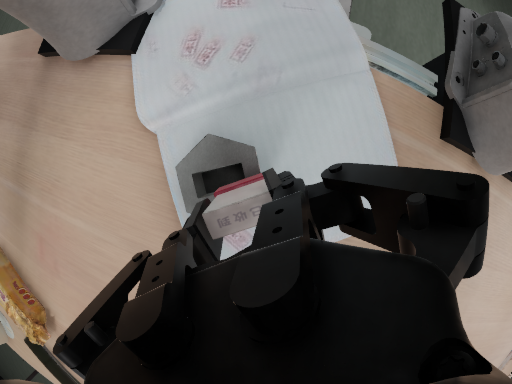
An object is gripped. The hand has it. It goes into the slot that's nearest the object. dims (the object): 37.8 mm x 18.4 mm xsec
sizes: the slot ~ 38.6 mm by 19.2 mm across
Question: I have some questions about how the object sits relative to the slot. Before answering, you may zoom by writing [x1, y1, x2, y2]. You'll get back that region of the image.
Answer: [170, 90, 370, 290]
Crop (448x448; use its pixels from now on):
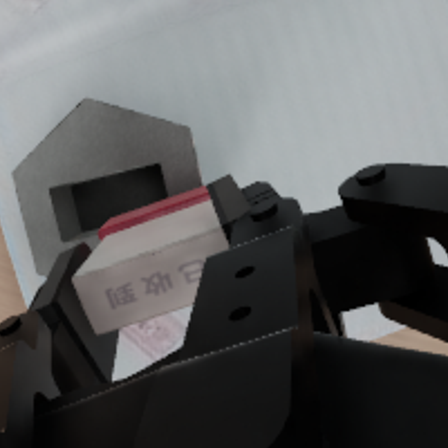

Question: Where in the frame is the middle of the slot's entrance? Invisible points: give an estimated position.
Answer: (109, 202)

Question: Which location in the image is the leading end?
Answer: (171, 226)

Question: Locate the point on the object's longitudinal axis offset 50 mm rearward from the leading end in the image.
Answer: (161, 265)

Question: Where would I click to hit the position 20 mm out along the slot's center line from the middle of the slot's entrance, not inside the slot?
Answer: (97, 207)

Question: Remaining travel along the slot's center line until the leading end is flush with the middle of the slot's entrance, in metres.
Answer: Unclear when looking along the axis: roughly 0.000 to 0.014 m. A look from the side would help.

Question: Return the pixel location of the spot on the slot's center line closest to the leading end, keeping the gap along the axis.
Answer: (108, 202)

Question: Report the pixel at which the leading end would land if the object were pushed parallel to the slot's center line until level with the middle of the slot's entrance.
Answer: (171, 226)

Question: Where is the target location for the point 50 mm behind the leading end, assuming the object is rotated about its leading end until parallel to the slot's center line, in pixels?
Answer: (156, 250)

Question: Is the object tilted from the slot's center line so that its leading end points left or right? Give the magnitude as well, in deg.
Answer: left, 1 degree

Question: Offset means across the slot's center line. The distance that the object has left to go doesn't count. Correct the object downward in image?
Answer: No

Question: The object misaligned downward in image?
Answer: Yes

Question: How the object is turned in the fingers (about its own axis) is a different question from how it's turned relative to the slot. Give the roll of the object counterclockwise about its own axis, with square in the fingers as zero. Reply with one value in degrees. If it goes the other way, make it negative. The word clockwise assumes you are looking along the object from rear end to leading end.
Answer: -6

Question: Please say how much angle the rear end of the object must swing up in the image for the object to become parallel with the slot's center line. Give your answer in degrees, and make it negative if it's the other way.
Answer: +4

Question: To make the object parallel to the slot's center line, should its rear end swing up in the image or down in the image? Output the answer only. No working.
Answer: up

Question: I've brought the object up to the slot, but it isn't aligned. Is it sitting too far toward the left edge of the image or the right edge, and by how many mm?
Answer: The right edge, 21 mm

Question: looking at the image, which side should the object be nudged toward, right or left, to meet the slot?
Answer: left

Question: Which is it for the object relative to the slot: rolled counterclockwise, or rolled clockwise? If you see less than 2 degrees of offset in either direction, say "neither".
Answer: counterclockwise

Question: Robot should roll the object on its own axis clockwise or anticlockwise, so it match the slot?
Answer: clockwise
